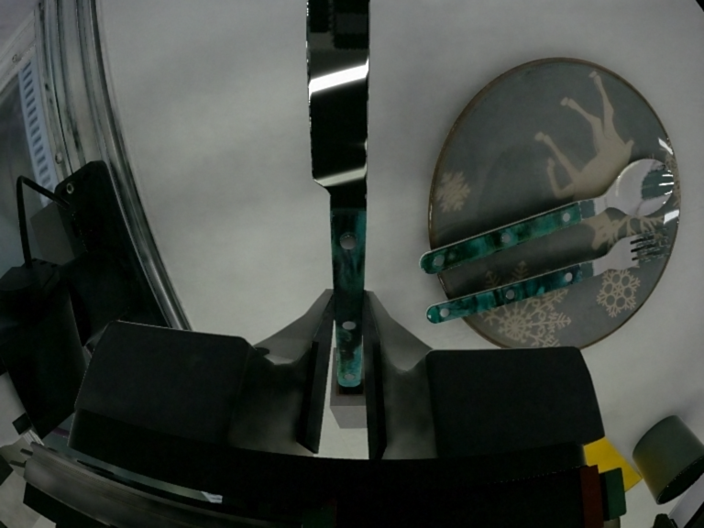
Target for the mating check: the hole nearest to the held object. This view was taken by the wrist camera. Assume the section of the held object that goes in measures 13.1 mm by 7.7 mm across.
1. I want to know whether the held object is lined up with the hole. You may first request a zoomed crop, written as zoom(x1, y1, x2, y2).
zoom(300, 300, 400, 400)
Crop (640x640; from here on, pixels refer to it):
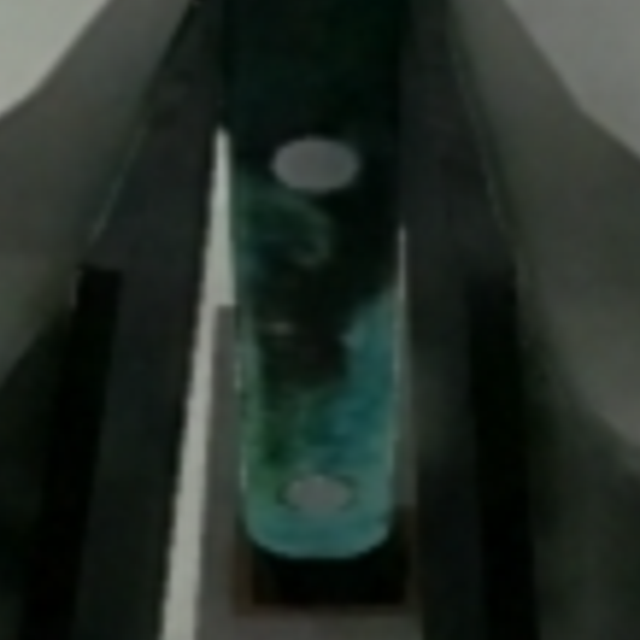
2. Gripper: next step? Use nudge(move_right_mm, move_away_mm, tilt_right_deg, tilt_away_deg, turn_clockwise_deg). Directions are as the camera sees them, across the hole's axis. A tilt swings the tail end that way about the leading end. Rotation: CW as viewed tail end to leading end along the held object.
nudge(0.1, -1.2, -7, -2, 1)
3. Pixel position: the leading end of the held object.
(318, 527)
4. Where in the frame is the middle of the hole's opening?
(329, 562)
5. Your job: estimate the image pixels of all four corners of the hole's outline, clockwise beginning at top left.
(253, 519), (408, 515), (407, 605), (249, 608)
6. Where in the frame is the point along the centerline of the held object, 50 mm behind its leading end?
(316, 201)
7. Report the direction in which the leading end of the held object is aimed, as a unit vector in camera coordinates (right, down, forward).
[0.00, 0.75, 0.66]
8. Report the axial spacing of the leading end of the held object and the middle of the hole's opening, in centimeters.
0.54 cm
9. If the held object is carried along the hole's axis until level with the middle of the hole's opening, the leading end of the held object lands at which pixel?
(325, 551)
